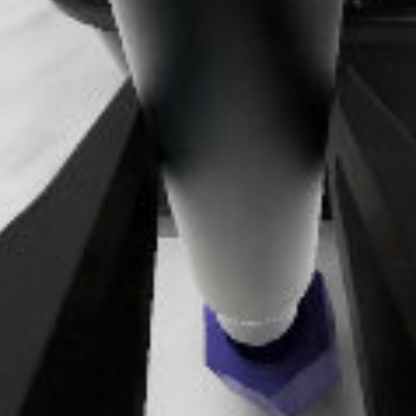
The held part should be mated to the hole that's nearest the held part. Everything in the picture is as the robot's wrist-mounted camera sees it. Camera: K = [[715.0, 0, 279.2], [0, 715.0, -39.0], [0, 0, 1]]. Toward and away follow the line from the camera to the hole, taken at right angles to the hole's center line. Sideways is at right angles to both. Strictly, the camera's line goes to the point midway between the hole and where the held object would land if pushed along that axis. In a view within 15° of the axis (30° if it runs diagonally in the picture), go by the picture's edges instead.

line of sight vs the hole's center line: 17°
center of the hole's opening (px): (264, 316)
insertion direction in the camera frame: [0.14, 0.64, 0.76]

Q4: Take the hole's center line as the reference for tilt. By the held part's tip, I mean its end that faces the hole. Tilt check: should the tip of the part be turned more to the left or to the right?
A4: right

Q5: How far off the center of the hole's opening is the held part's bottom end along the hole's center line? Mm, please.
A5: Can't tell exactly at this size: roughly 3 to 26 mm. A closer look would settle it.
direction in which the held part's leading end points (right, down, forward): [0.00, 0.65, 0.76]
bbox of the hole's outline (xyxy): [223, 273, 306, 363]
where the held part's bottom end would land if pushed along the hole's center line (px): (265, 316)
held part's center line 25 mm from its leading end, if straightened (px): (238, 270)
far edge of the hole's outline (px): (243, 279)
